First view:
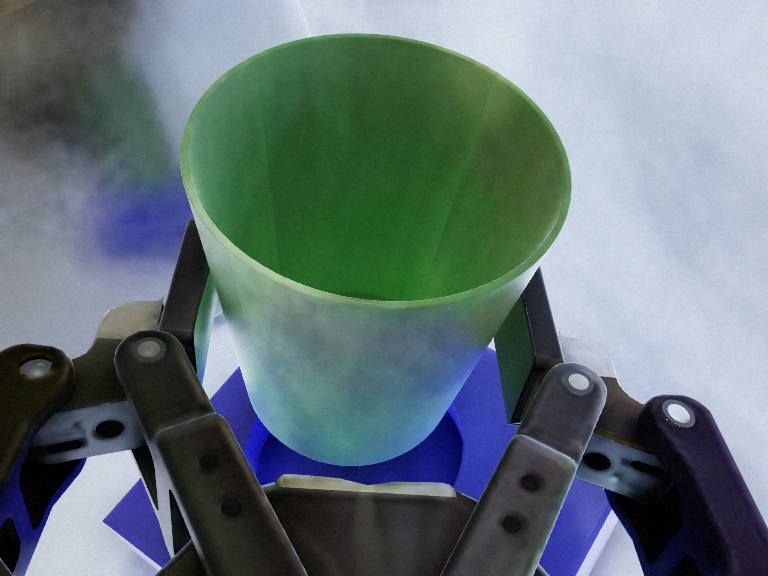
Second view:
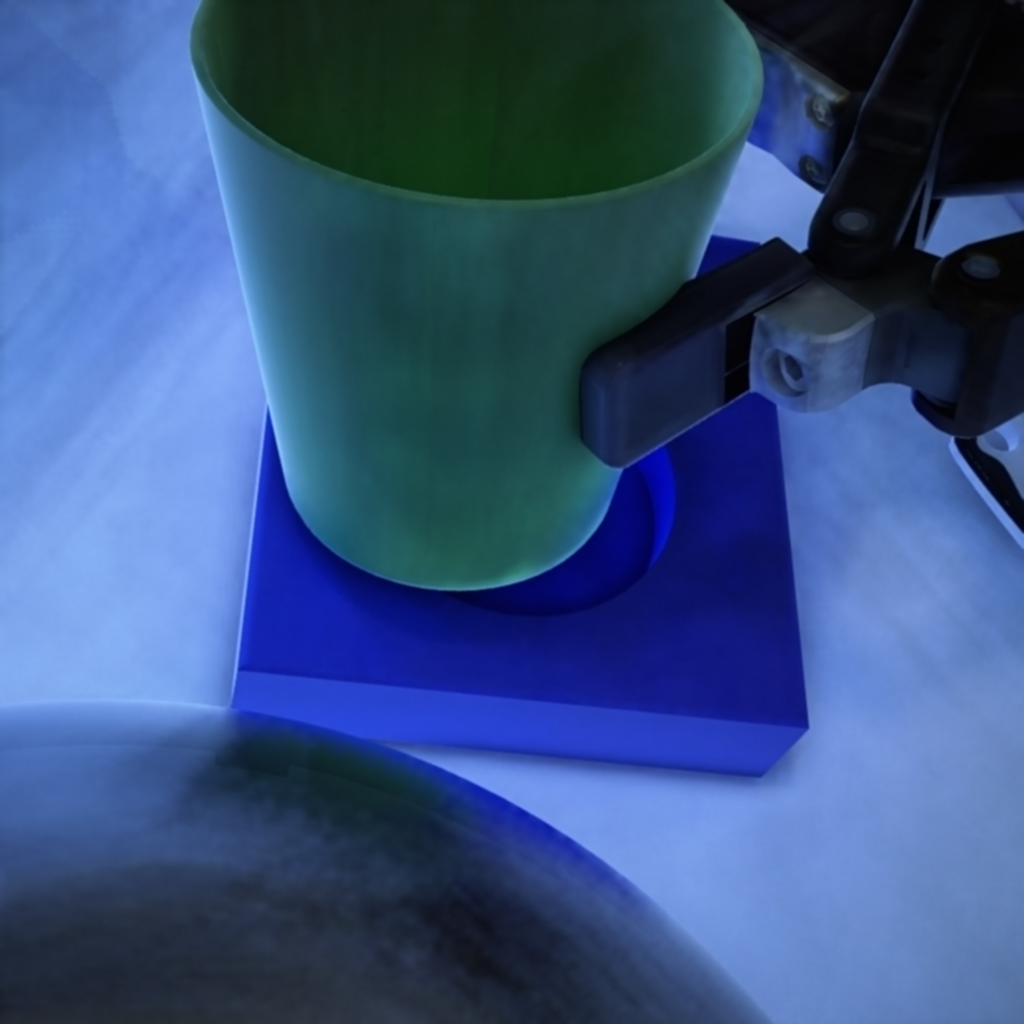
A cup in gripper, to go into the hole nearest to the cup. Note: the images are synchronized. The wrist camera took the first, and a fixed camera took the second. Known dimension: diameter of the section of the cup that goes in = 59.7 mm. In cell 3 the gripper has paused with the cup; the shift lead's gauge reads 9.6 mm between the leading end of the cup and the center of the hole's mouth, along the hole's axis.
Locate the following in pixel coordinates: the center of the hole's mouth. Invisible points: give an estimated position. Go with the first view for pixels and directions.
(351, 446)

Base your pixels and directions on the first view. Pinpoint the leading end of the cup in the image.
(349, 374)

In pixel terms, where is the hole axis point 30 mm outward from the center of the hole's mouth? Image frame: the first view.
(330, 389)

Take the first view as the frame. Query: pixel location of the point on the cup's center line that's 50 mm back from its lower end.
(365, 260)

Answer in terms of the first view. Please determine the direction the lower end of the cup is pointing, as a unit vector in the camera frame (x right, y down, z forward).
[-0.11, 0.61, 0.78]

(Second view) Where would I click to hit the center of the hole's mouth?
(517, 469)

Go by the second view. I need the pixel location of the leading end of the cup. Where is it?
(449, 474)

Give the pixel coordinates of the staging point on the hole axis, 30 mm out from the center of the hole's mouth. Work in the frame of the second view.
(556, 375)

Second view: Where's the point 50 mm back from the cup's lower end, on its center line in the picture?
(466, 241)

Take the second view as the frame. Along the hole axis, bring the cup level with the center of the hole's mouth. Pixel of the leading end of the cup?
(439, 501)

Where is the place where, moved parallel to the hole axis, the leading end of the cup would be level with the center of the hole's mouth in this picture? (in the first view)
(355, 392)

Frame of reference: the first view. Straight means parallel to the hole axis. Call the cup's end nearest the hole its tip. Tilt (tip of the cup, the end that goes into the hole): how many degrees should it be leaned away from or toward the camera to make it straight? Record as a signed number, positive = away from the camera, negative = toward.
-5°

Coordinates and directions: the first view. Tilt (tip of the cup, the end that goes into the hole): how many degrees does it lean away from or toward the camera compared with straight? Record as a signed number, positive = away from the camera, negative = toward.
5°

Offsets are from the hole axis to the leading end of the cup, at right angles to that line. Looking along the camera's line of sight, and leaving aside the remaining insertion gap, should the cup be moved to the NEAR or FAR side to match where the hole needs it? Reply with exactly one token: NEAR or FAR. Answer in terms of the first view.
NEAR

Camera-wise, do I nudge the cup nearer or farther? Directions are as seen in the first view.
nearer

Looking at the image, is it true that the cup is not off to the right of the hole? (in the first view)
No

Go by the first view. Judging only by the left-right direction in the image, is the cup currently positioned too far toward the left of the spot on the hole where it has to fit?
No

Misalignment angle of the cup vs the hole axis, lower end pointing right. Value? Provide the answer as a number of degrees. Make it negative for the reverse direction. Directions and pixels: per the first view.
-14

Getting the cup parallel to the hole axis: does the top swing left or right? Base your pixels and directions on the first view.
Left

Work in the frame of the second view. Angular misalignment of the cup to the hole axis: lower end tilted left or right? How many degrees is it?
Right, 11°

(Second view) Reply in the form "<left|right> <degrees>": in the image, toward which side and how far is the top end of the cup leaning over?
left 11

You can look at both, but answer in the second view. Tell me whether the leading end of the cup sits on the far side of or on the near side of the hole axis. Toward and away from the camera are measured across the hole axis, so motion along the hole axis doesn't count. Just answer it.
Near side
